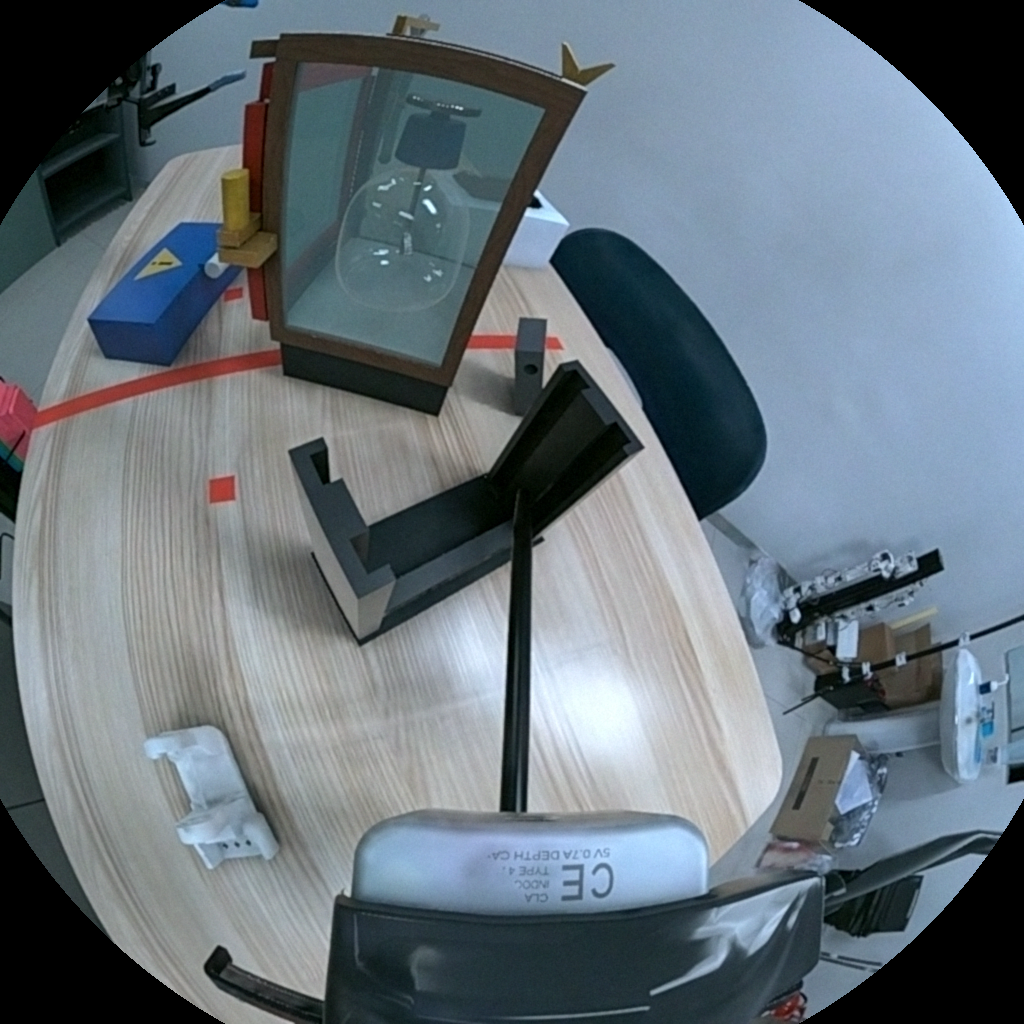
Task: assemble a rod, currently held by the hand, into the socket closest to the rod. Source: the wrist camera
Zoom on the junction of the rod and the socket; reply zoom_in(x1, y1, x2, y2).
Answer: zoom_in(420, 310, 670, 560)
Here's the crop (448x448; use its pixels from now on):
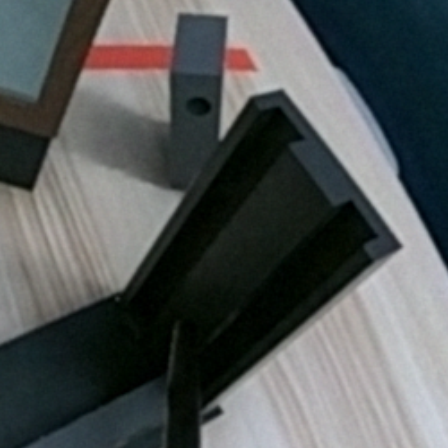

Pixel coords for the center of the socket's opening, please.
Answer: (198, 106)

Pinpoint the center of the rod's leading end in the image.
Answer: (185, 322)

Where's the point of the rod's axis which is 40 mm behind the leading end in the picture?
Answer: (183, 416)

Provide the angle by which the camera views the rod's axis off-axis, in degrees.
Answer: 46.1°

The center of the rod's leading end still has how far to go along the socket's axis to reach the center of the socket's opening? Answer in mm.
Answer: 102 mm

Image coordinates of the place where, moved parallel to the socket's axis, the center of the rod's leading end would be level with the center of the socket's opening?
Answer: (206, 117)

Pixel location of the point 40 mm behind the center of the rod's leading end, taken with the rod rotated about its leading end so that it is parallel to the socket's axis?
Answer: (174, 430)

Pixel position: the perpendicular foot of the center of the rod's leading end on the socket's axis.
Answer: (175, 312)

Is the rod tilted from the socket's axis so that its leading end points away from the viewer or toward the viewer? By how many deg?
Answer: away, 13.7°

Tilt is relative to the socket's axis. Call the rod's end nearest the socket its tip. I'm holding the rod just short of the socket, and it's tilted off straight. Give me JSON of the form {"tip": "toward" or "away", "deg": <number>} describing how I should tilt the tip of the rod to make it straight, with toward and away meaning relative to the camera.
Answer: {"tip": "toward", "deg": 13.7}

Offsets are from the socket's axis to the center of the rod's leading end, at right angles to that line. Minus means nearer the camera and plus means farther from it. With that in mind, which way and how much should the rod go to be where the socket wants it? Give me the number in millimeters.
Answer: -6 mm

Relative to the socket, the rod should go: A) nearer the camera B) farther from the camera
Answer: A

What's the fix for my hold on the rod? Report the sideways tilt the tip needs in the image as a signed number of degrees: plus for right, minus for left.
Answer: 3.2°
